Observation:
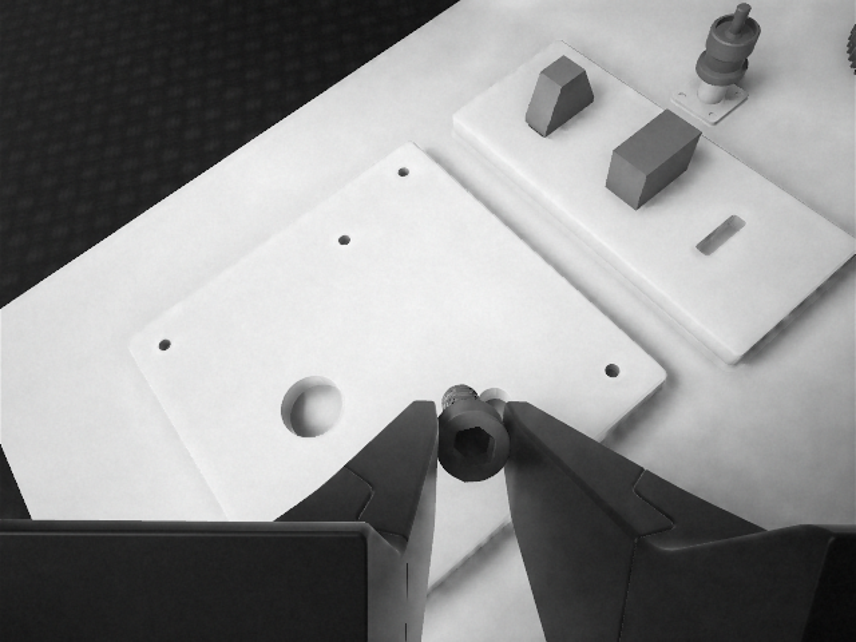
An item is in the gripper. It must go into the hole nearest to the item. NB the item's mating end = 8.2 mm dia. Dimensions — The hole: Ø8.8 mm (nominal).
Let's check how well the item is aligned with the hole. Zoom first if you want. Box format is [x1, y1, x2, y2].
[280, 260, 540, 520]
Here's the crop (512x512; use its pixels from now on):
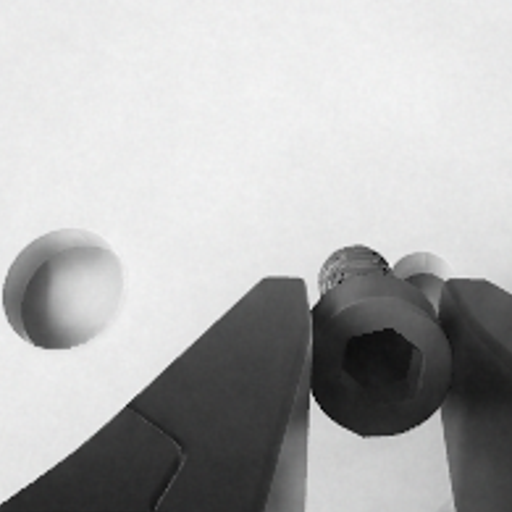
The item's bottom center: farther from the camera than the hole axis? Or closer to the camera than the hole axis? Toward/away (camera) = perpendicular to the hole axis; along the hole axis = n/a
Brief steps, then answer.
Bottom at [354, 279], hole at [421, 284]
Gap along the axis ≈ 24.8 mm
Pushed straight in, it lands at [370, 336]
Its miss has a component of 42.4 px closer to the camera
Scale that way ≈ 7.43 px/mm
Offset = 42.4 / 7.43 = 5.7 mm
Final answer: closer
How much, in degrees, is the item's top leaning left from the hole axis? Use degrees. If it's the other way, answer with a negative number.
-3
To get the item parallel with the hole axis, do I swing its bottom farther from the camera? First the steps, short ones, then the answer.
Bottom at [354, 279]
20 mm back along its center line: [372, 338]
If it were straight, that would be at [336, 217]
The difference has a component of 114.2 px closer to the camera
At about 10.15 px/mm, that's 114.2 / 10.15 = 11.3 mm
Its top leans asin(11.3 / 20) = 34° that way, so its bottom points farther from the camera
Final answer: no
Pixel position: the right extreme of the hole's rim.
[455, 278]
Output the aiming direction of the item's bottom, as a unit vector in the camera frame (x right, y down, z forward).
[-0.03, -0.14, 0.99]
